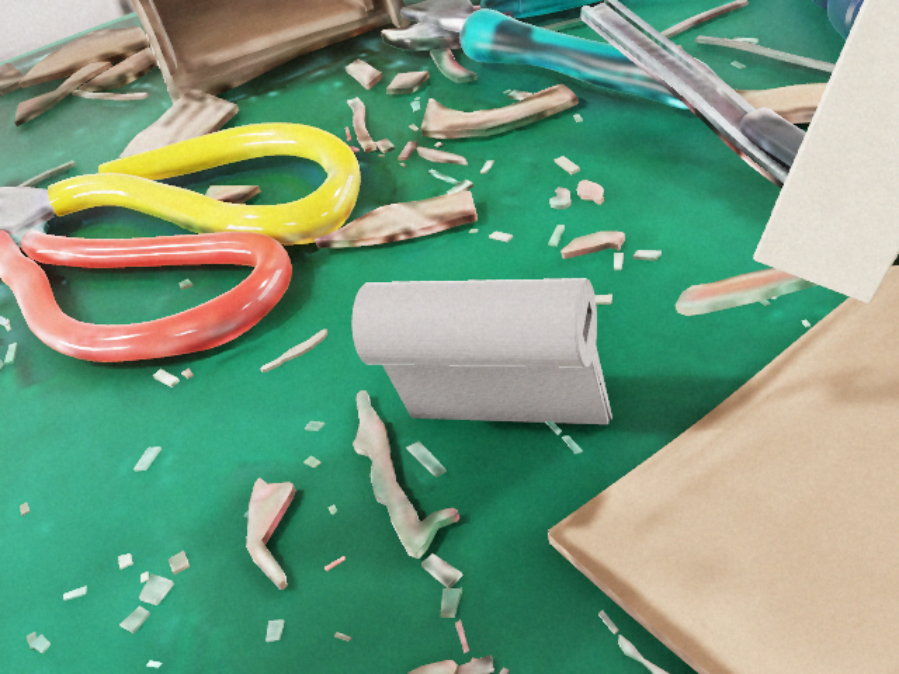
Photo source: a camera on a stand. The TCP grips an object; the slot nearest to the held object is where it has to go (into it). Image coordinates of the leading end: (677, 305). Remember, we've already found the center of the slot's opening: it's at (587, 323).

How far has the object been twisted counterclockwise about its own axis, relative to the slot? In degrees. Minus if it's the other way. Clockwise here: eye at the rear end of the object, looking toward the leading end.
-9

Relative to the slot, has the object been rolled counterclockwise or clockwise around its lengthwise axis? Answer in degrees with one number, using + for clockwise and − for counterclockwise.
9

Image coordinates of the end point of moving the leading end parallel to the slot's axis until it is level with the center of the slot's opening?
(585, 305)

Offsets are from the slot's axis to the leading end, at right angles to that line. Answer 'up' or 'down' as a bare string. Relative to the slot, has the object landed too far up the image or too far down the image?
up

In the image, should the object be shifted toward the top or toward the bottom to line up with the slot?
Toward the bottom

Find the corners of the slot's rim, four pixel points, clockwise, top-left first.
(589, 300), (592, 313), (585, 346), (582, 333)

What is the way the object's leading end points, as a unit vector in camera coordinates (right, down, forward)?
[-0.86, 0.22, 0.46]

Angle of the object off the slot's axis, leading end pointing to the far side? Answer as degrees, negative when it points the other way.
8

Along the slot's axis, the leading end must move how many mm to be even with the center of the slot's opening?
17.8 mm

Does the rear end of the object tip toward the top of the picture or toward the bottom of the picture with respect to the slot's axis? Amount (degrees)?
up, 13°

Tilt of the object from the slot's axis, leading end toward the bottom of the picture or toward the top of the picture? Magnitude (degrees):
down, 13°

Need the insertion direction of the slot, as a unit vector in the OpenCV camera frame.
[-0.94, 0.00, 0.35]
